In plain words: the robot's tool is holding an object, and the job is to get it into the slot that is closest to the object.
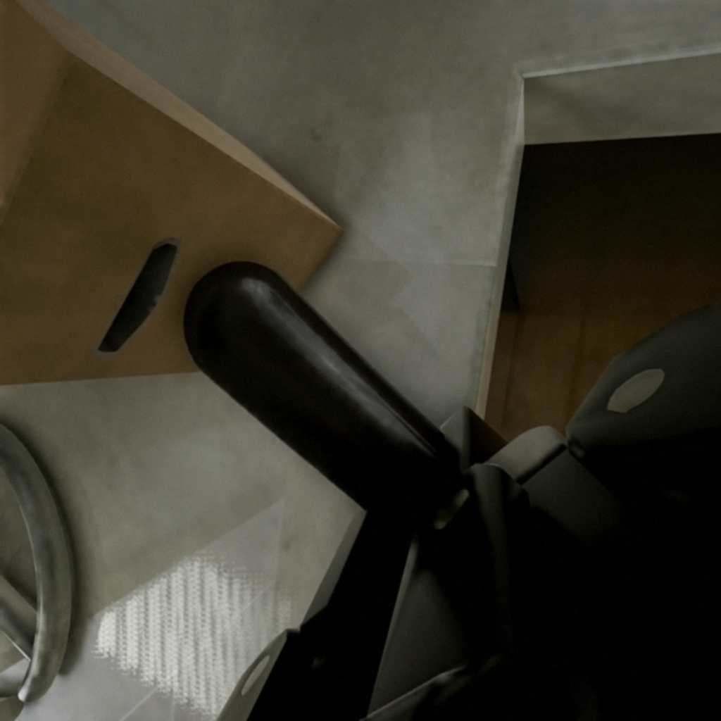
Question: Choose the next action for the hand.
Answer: Swing the object's back end 9° left and 15° toward the camera, pivoting on its leading end. Shift the object 9.2 mm left and 1.3 mm away from the camera. Then slide it straight in.
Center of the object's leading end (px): [196, 287]
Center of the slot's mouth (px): [141, 301]
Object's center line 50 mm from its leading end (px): [398, 456]
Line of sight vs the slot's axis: 49°
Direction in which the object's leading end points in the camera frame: [-0.77, -0.64, -0.01]
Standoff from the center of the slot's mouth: 5.6 mm
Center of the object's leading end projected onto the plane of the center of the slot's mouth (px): [179, 269]
